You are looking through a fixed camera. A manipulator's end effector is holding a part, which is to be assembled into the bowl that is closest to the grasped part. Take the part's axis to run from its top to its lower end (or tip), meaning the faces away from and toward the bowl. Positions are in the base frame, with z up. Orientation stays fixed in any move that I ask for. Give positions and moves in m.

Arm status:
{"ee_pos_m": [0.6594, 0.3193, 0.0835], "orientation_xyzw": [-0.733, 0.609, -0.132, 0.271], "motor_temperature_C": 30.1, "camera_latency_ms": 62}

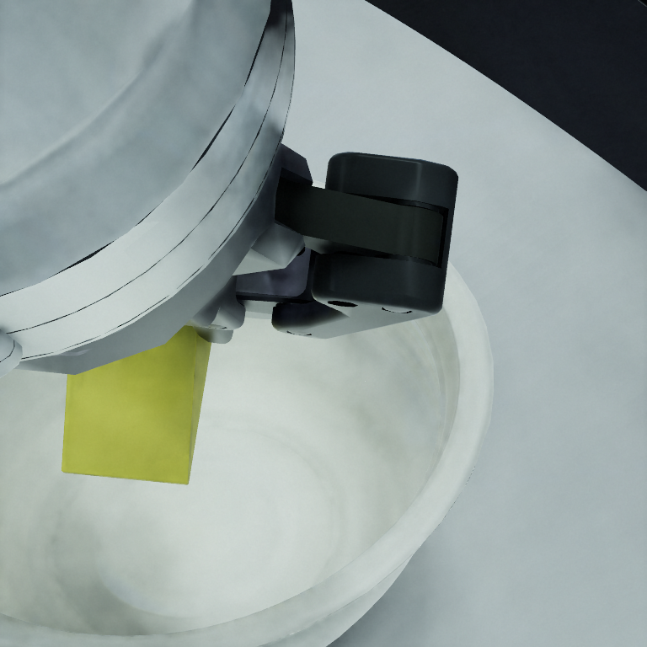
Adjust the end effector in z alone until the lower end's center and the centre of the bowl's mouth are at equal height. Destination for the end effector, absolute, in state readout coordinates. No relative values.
[0.6594, 0.3193, 0.0706]
